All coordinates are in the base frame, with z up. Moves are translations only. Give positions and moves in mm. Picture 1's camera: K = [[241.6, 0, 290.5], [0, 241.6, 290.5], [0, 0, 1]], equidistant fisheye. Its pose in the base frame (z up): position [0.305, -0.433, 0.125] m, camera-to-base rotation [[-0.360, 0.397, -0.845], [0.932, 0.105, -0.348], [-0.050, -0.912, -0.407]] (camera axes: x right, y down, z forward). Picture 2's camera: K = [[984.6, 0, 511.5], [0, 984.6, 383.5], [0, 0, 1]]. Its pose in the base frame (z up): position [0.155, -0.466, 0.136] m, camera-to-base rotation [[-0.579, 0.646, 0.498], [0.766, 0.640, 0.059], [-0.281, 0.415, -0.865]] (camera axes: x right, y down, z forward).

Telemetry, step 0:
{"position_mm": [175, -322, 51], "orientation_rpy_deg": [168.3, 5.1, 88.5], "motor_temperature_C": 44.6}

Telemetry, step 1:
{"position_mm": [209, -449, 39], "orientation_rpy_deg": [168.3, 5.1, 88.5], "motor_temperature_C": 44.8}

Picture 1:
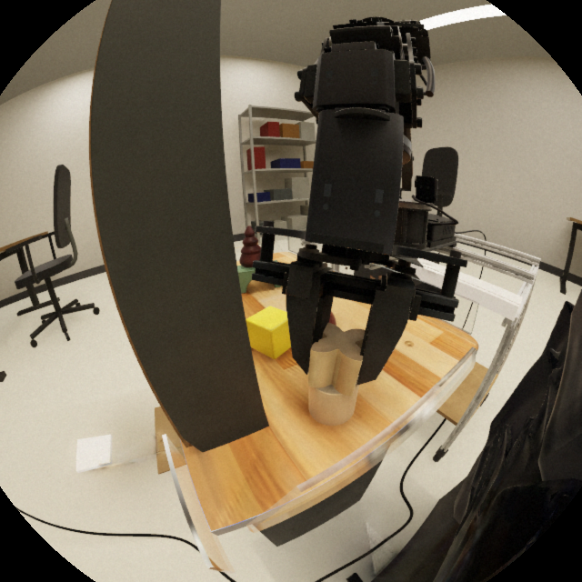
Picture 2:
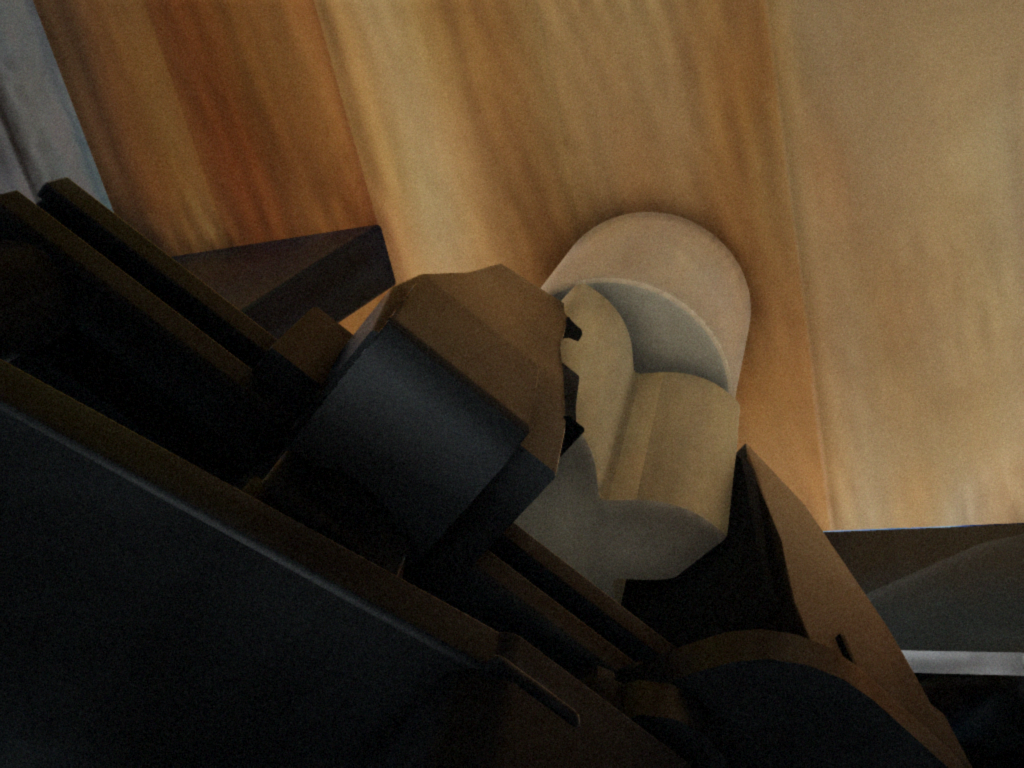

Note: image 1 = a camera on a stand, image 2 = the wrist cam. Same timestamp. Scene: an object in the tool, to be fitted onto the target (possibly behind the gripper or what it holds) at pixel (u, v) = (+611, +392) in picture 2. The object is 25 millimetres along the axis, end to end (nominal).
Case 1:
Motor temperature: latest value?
44.8 C
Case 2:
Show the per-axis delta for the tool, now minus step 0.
[34, -127, -12]
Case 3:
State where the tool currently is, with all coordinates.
[209, -449, 39]
